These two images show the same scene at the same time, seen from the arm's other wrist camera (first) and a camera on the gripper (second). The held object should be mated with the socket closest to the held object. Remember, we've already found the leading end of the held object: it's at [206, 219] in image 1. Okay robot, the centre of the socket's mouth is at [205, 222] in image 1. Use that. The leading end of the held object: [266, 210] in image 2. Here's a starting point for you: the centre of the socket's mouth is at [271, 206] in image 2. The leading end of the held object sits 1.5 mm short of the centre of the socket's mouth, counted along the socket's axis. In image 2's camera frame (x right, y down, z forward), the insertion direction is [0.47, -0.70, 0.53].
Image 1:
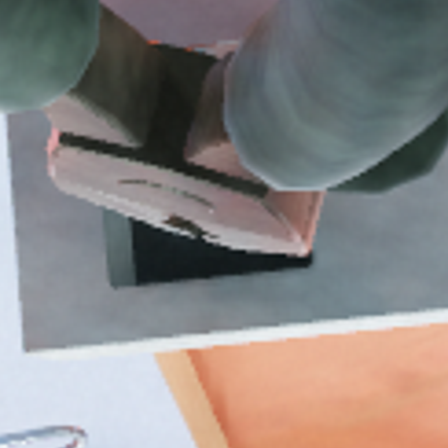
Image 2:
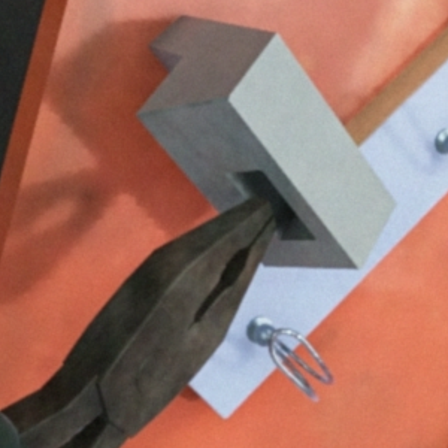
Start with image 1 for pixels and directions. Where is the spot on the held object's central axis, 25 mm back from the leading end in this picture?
[195, 176]
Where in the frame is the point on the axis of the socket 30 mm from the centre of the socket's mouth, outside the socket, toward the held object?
[154, 192]
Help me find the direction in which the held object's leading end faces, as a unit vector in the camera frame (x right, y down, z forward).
[0.08, 0.30, 0.95]
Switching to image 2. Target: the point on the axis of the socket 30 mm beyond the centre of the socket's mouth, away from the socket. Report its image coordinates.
[200, 316]
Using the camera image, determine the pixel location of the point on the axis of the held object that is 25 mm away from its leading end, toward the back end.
[195, 290]
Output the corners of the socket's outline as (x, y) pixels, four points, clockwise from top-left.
[224, 173], [261, 169], [317, 240], [279, 240]
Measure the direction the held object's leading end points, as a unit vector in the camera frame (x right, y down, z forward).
[0.57, -0.62, 0.54]
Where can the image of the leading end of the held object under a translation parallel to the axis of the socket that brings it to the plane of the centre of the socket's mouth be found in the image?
[269, 205]
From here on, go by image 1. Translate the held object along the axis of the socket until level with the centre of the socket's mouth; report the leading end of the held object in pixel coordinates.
[209, 220]
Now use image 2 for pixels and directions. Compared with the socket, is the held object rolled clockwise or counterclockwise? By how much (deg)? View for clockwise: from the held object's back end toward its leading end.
21° clockwise
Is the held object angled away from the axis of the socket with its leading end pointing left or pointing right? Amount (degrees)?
8° right
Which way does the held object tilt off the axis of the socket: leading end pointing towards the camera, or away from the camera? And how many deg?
1° away
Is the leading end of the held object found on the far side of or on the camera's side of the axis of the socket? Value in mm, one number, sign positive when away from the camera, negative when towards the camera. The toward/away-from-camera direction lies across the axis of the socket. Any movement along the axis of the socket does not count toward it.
-0.1
